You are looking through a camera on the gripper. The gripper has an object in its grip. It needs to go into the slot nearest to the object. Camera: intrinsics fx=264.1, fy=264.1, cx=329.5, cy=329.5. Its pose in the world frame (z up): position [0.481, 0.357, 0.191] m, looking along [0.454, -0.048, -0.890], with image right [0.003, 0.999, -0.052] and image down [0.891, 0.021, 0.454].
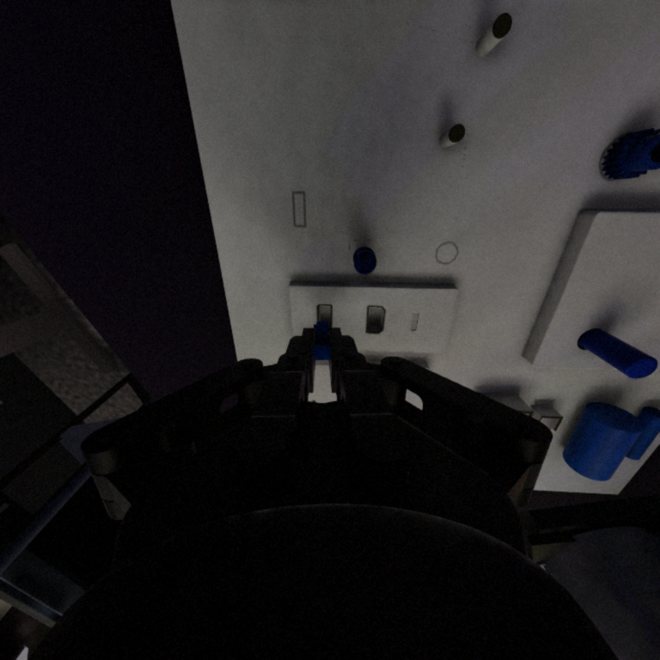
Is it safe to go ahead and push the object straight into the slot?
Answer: Not yet. Swing the object's rear end 5° to the left and 5° further from the camera, pivoting on its leading end. Roll it 3° clockwise, as seen from its rear end. Then guide it straight in.

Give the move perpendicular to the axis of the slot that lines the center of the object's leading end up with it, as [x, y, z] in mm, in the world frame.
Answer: [-0.1, -0.1, 0.0]

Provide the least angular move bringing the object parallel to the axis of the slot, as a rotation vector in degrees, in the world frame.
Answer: [5, 4, 0]

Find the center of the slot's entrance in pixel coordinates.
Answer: (324, 318)

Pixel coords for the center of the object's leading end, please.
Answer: (322, 333)

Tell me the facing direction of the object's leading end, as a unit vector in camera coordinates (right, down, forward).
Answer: [-0.04, -0.39, 0.92]

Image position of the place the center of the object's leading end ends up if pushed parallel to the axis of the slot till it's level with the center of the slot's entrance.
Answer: (324, 318)

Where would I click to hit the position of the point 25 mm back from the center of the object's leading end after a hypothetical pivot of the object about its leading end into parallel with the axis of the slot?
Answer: (318, 354)
